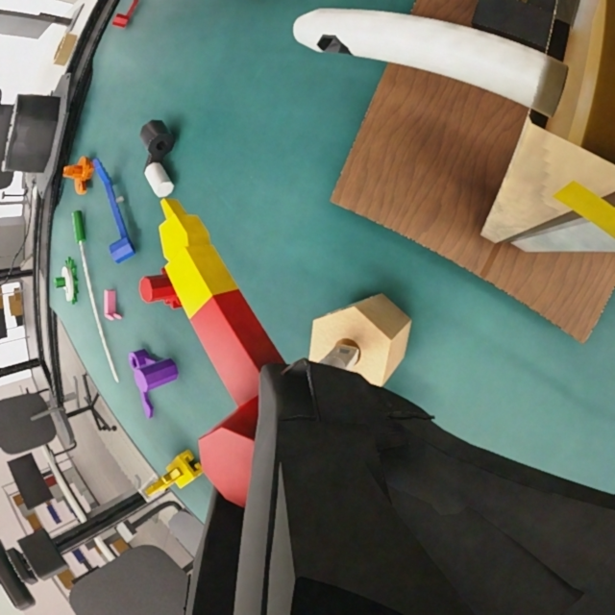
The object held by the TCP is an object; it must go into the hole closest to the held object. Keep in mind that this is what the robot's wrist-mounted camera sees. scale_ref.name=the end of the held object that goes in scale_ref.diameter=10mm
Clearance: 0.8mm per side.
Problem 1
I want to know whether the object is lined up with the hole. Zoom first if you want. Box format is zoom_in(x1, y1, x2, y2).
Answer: zoom_in(310, 290, 410, 390)
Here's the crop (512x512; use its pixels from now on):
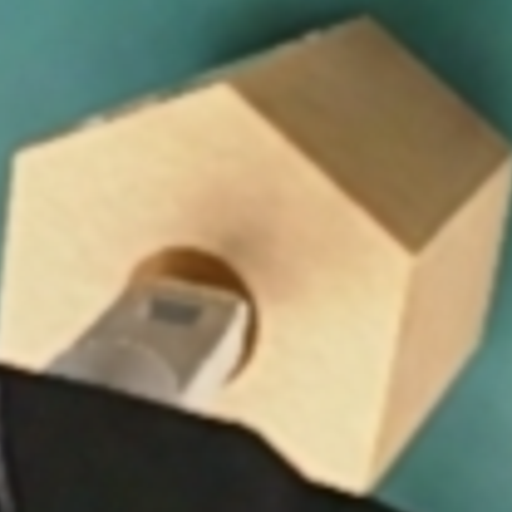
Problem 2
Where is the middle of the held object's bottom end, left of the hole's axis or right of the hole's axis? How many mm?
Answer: Right, 1.5 mm
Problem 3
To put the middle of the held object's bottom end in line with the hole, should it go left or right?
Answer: Left
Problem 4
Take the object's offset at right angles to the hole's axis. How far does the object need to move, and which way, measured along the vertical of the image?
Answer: 2.2 mm toward the bottom
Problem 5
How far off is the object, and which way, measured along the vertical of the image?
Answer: 2.2 mm toward the top
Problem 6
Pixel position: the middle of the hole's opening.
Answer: x=188, y=319
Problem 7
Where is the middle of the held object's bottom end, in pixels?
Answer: x=200, y=299
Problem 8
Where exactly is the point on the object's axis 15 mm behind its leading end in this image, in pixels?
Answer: x=144, y=370
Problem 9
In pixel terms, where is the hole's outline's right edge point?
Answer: x=260, y=331
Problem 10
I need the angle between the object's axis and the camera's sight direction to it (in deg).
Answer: 23°
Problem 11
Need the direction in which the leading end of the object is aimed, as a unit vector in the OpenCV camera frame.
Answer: [0.37, -0.19, 0.91]
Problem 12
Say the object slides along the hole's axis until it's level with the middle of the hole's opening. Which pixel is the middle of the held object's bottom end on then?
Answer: x=208, y=294
